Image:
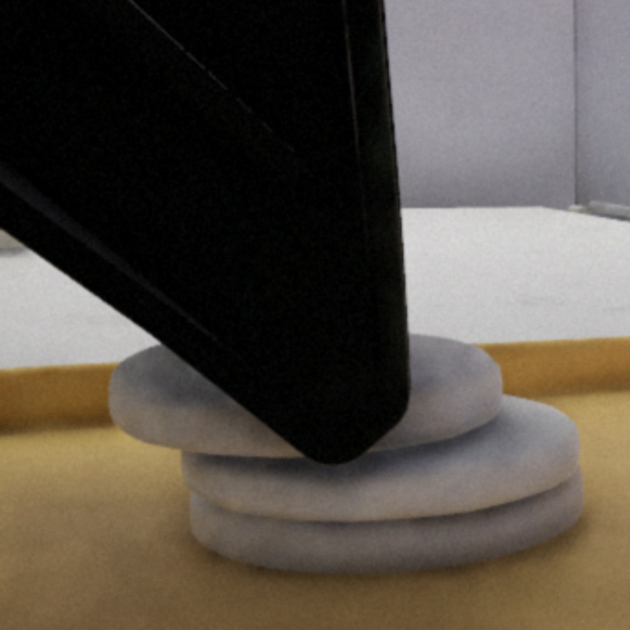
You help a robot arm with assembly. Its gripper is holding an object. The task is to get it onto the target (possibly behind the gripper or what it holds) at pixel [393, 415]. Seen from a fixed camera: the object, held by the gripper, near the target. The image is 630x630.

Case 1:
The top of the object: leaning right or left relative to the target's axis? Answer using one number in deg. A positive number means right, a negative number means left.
1
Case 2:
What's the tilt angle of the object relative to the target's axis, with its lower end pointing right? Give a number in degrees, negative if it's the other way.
-1
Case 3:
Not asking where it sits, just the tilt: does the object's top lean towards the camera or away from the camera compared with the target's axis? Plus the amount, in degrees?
1° towards
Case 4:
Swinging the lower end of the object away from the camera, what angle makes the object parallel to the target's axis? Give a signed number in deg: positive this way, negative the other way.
-1
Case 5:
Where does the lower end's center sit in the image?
[314, 407]
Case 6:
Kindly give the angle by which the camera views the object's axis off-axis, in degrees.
76
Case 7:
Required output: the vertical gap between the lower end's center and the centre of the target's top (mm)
1.4
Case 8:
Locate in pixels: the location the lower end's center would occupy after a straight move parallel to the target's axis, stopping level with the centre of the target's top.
[315, 416]
